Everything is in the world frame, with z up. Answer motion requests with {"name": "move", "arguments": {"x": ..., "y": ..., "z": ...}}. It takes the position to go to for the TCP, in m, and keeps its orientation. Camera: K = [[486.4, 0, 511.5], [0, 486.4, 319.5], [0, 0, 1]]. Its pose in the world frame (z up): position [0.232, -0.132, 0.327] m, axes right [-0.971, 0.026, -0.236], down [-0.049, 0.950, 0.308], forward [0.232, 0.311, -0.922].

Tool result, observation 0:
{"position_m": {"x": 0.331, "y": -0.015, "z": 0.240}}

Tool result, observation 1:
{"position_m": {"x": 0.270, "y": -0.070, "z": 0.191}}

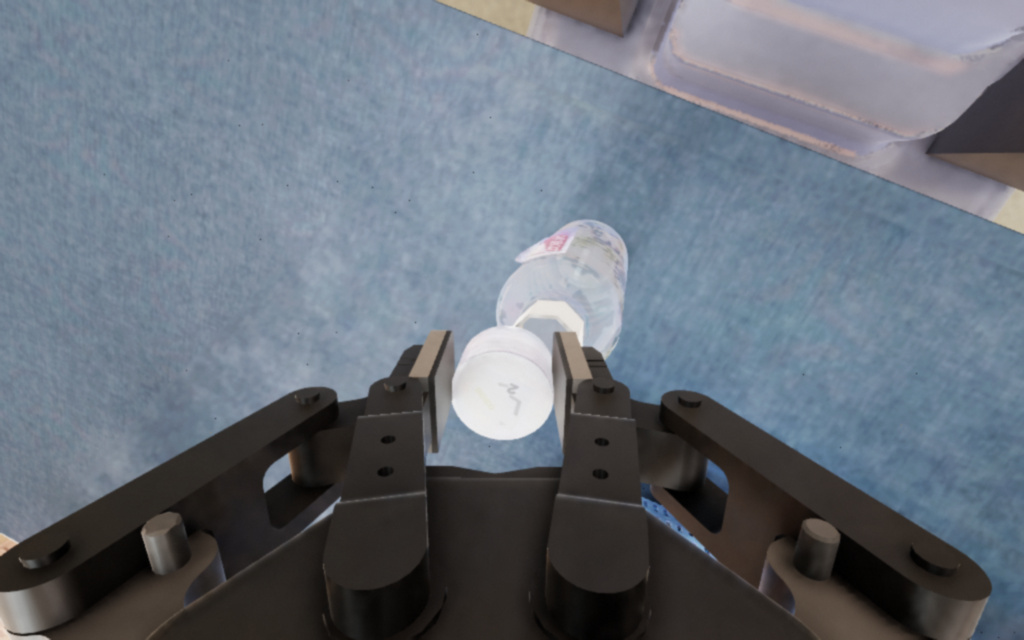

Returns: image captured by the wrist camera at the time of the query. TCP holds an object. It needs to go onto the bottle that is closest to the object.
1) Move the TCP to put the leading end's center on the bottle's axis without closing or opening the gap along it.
{"name": "move", "arguments": {"x": 0.259, "y": -0.075, "z": 0.191}}
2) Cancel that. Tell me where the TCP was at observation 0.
{"x": 0.331, "y": -0.015, "z": 0.240}
